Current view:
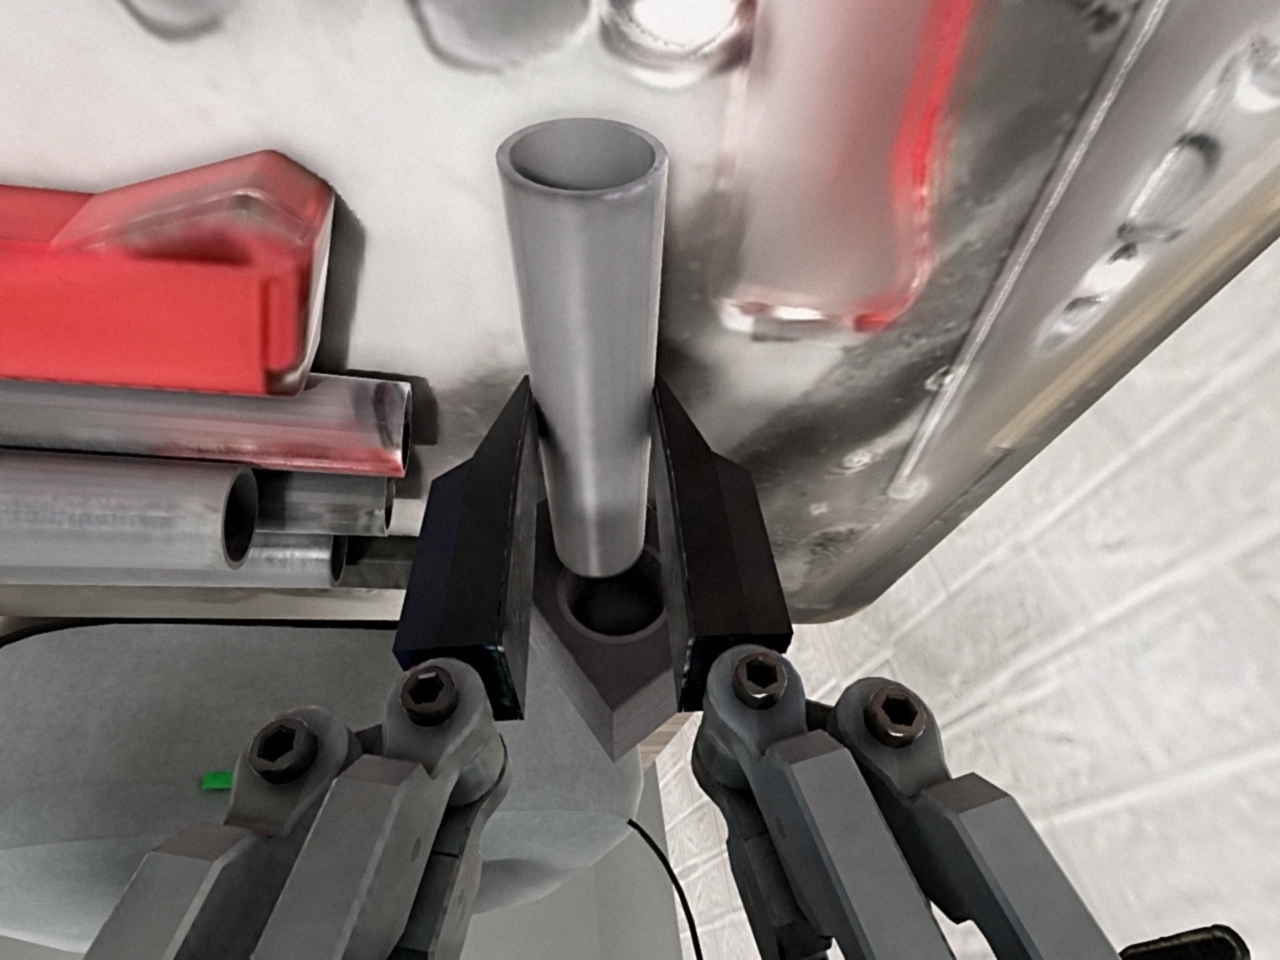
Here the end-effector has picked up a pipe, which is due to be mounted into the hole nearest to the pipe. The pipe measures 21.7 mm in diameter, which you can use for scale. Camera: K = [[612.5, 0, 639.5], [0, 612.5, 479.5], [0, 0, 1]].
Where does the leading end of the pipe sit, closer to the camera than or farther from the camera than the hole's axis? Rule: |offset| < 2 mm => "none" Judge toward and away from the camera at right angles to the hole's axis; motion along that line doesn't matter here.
farther
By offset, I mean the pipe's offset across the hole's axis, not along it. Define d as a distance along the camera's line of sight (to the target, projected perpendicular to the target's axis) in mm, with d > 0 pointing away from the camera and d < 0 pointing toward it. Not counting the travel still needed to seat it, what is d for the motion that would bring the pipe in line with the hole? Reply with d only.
-8.9
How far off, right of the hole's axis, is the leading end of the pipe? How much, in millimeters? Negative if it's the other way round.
-4.0
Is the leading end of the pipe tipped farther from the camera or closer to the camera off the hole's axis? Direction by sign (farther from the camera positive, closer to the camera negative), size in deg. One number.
1
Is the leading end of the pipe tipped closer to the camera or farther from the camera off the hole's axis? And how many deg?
1° farther
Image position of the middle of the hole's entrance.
[616, 586]
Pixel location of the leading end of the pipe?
[599, 539]
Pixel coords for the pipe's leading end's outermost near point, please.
[600, 579]
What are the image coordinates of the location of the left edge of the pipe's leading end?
[554, 540]
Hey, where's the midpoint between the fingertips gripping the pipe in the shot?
[592, 382]
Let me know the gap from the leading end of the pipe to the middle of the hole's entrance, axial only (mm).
7.8
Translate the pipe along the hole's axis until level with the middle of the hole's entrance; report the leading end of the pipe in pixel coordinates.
[600, 556]
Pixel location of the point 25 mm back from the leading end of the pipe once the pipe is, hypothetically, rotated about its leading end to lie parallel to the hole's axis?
[596, 474]
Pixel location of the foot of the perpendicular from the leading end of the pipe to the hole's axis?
[616, 570]
